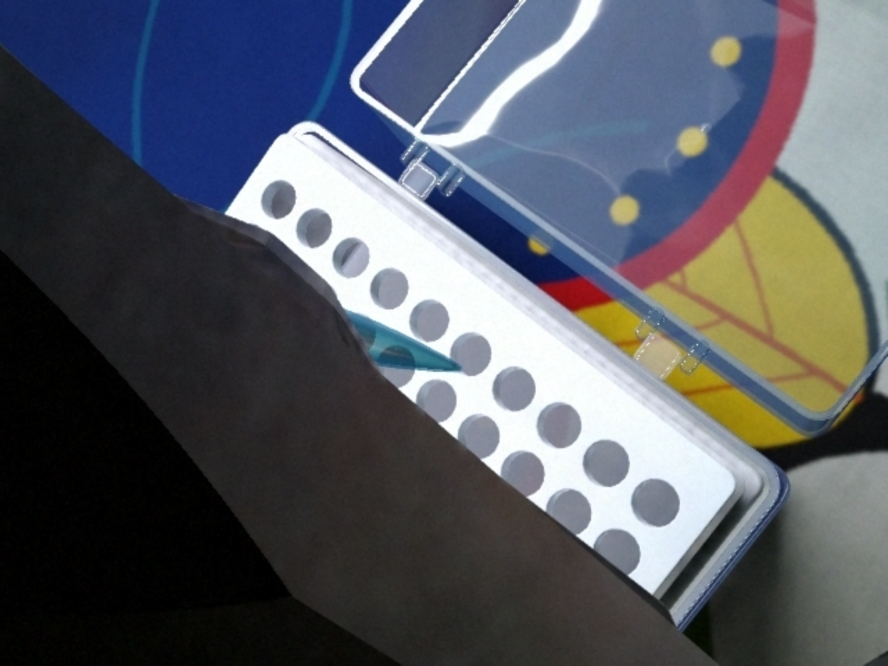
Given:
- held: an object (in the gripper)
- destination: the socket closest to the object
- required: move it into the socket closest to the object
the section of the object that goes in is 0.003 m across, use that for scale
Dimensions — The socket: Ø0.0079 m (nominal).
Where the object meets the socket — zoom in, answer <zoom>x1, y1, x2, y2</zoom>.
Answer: <zoom>380, 290, 520, 430</zoom>
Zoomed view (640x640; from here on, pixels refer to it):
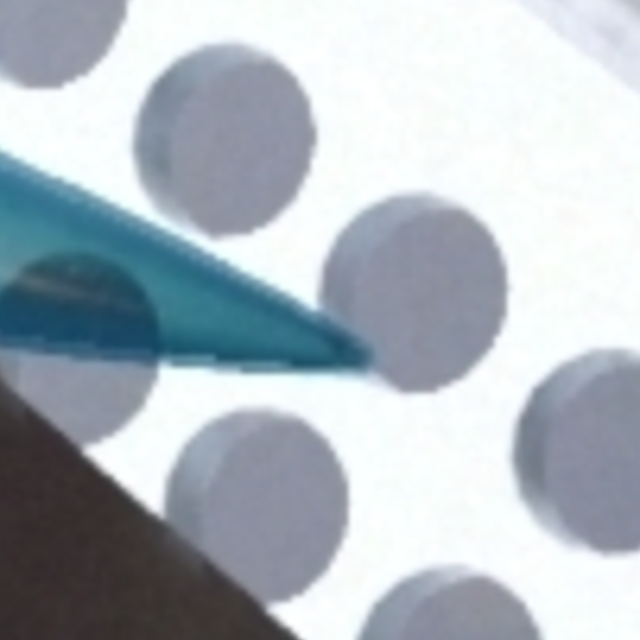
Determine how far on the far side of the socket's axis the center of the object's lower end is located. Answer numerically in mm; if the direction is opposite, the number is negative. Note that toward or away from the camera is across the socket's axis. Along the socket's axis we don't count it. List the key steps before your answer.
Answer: Leading end at (358, 358), socket at (413, 294)
Gap along the axis ≈ 2.3 mm
Pushed straight in, it lands at (379, 364)
Its miss has a component of 10.5 px farther from the camera
Scale that way ≈ 23.57 px/mm
Offset = 10.5 / 23.57 = 0.4 mm
So: 0.4
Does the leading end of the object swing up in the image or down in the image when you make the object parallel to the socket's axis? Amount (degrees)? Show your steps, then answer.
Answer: Leading end at (358, 358)
30 mm back along its center line: (38, 264)
If it were straight, that would be at (34, 260)
The difference has a component of 2.2 px down in the image
At about 29.99 px/mm, that's 2.2 / 29.99 = 0.1 mm
Its back end leans asin(0.1 / 30) = 0° that way
So: 0°
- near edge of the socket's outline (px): (503, 323)
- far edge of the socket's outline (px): (325, 266)
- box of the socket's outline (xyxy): [321, 195, 506, 392]
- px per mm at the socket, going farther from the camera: 23.6
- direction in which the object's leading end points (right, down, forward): [0.37, 0.13, 0.92]
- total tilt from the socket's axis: 0°
